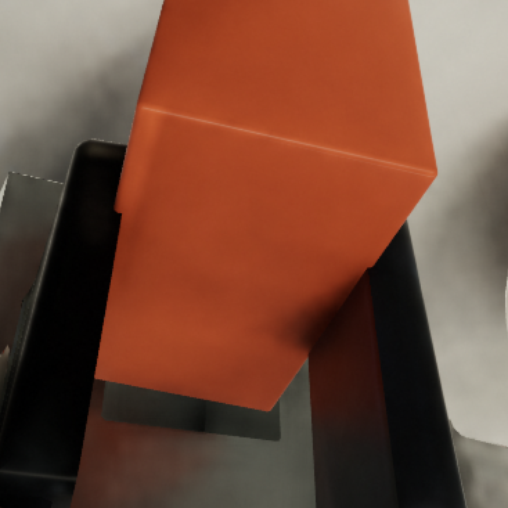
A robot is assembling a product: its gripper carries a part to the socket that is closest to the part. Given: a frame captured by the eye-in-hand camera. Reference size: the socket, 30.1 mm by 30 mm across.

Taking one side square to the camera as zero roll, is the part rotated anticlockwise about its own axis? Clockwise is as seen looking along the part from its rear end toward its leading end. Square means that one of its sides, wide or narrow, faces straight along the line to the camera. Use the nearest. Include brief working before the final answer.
Across its leading end, its midline runs from x=99, y=283 to x=274, y=318
Square to the camera, that would run from x=106, y=264 to x=271, y=338
So it's rolled about 13° anticlockwise
So: Yes

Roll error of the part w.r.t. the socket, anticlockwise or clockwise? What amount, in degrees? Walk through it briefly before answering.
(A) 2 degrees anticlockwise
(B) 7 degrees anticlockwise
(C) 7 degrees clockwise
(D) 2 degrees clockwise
Across its leading end, its midline runs from x=99, y=283 to x=274, y=318
Matched to the socket, that would run from x=97, y=293 to x=274, y=309
So it's rolled about 7° clockwise
So: C

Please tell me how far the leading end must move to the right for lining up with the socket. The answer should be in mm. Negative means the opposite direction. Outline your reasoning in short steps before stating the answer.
Leading end at x=188, y=301, socket at x=198, y=331
Gap along the axis ≈ 7.0 mm
Pushed straight in, it lands at x=172, y=316
Its miss has a component of 27.0 px to the left
Scale that way ≈ 5.59 px/mm
Offset = 27.0 / 5.59 = 4.8 mm
So: 4.8

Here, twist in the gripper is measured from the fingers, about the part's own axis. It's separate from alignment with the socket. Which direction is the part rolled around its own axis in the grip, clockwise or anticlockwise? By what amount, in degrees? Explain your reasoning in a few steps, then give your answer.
Across its leading end, its midline runs from x=99, y=283 to x=274, y=318
Square in the fingers, that would run from x=98, y=286 to x=274, y=315
So it's rolled about 3° clockwise
So: 3 degrees clockwise

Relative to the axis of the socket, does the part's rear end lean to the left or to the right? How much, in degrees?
11 degrees left

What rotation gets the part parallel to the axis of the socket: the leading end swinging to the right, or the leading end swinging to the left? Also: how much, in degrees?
11 degrees left

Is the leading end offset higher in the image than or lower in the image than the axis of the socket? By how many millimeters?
1.7 mm higher

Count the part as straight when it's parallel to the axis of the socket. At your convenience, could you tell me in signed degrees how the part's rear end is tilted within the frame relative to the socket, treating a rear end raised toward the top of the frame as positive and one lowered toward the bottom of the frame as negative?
+5°

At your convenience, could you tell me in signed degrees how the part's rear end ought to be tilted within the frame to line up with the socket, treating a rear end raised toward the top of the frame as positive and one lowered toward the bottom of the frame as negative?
-5°

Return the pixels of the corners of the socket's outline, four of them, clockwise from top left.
x=123, y=230, x=274, y=262, x=280, y=441, x=100, y=419

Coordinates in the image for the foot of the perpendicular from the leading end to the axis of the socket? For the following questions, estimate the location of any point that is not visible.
x=215, y=316
